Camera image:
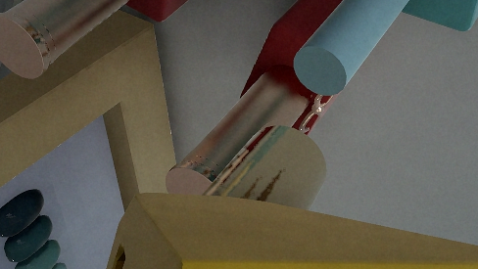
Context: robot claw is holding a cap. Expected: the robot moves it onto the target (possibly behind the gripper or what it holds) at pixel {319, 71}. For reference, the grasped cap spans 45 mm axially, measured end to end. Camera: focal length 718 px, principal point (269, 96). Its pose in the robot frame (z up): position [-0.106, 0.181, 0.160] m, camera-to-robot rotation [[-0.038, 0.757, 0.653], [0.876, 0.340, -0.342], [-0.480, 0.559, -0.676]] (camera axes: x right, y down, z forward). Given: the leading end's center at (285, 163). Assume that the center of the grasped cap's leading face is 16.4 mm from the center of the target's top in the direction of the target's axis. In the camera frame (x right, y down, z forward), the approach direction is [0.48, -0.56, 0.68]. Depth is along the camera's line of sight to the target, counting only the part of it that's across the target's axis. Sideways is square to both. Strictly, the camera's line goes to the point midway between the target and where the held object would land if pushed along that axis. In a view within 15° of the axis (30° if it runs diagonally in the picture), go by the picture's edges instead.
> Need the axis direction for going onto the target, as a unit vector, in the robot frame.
[0.00, 0.00, -1.00]
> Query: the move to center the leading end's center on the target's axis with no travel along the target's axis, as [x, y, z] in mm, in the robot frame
[-4.8, -2.9, 0.0]
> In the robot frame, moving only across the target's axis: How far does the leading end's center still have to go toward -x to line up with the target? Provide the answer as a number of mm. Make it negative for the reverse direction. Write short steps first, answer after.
Move to the right ≈ -4.6 mm, along [0.40, 0.92, 0.00]
Move away from the viewer ≈ -3.3 mm, along [0.92, -0.40, 0.00]
x: -4.6 × 0.4 + -3.3 × 0.92 = -4.9 mm
Answer: 4.9
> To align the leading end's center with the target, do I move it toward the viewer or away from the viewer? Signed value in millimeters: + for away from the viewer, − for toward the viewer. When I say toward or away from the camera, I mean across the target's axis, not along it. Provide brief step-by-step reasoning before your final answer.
Leading end at (285, 163), target at (319, 71)
Gap along the axis ≈ 16.4 mm
Pushed straight on, it lands at (333, 100)
Its miss has a component of 14.9 px away from the viewer
Scale that way ≈ 4.52 px/mm
Offset = 14.9 / 4.52 = 3.3 mm
Answer: -3.3
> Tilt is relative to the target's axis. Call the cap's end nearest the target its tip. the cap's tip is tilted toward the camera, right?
no
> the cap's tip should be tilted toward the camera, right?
yes
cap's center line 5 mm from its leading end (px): (273, 181)
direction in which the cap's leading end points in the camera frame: [0.36, -0.41, 0.84]
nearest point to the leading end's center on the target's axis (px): (269, 132)
